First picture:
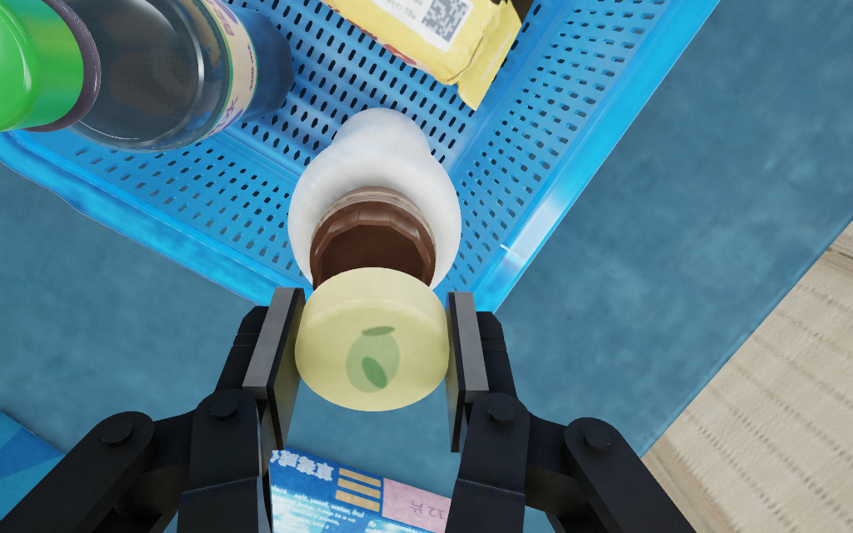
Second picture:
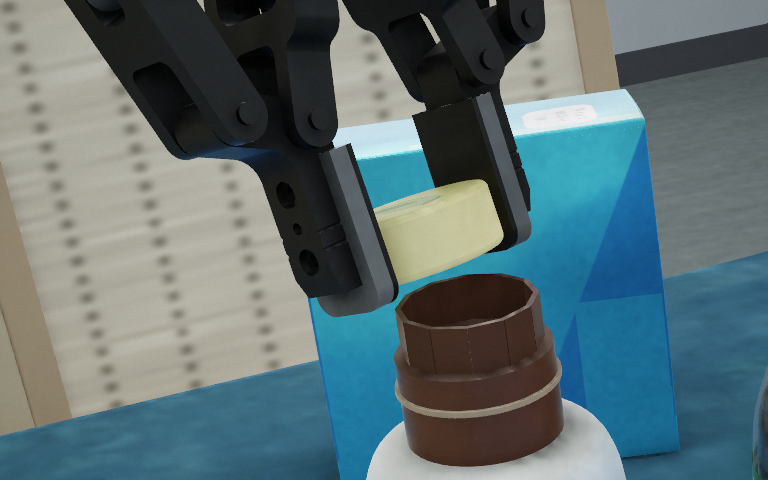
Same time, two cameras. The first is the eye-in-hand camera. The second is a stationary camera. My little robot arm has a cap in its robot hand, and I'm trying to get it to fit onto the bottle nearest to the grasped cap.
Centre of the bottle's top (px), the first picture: [371, 276]
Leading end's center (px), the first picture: [375, 323]
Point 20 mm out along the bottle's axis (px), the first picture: [369, 305]
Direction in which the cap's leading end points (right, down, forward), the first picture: [-0.04, -0.58, 0.81]
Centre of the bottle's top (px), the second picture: [466, 300]
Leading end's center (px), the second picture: [425, 265]
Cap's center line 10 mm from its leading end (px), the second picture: [412, 225]
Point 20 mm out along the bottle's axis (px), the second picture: [454, 220]
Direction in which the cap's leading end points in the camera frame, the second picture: [0.32, 0.94, 0.11]
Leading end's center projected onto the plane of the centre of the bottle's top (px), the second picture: [430, 294]
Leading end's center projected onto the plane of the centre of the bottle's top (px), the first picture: [375, 311]

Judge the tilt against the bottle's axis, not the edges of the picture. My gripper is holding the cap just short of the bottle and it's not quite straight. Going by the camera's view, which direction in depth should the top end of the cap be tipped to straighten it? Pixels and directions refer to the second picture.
Toward the camera

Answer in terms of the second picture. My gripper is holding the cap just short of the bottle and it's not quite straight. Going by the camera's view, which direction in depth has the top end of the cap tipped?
Away from the camera

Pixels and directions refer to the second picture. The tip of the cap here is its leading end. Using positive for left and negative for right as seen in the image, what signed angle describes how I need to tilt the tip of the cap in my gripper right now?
10°

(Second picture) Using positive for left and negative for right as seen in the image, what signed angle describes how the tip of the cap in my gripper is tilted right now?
-10°

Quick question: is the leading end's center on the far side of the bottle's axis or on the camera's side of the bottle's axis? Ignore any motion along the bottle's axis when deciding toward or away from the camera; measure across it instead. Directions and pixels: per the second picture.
Far side

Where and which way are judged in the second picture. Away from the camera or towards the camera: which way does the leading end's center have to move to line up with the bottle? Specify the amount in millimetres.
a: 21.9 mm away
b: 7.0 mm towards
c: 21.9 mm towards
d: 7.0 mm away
b
